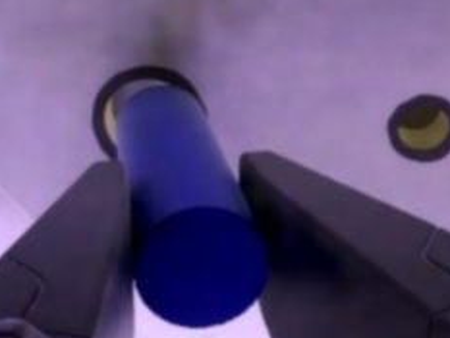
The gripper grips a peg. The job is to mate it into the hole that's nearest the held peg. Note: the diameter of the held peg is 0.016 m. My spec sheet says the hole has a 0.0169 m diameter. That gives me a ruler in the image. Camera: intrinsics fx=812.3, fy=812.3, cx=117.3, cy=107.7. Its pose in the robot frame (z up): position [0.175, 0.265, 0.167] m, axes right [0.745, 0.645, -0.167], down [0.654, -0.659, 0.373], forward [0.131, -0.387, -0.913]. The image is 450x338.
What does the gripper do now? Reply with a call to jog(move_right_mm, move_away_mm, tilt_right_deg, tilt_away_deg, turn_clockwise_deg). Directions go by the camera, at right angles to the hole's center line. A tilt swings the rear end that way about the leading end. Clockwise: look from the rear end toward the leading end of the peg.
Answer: jog(-2.4, 4.1, -11, 7, 0)
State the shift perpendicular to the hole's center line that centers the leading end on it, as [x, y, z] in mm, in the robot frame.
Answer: [-0.4, -4.7, 0.0]
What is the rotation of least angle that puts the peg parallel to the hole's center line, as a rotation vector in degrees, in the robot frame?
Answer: [11, -6, 0]
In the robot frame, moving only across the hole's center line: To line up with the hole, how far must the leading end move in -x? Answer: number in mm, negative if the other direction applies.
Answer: 0.4
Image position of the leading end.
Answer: x=160, y=128
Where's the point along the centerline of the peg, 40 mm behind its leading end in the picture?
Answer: x=191, y=232
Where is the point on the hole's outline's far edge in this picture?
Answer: x=136, y=161
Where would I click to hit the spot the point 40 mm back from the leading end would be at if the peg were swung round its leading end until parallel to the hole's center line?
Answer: x=124, y=250
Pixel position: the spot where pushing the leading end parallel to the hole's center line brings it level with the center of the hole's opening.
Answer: x=167, y=106
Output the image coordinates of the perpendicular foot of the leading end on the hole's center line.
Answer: x=141, y=144
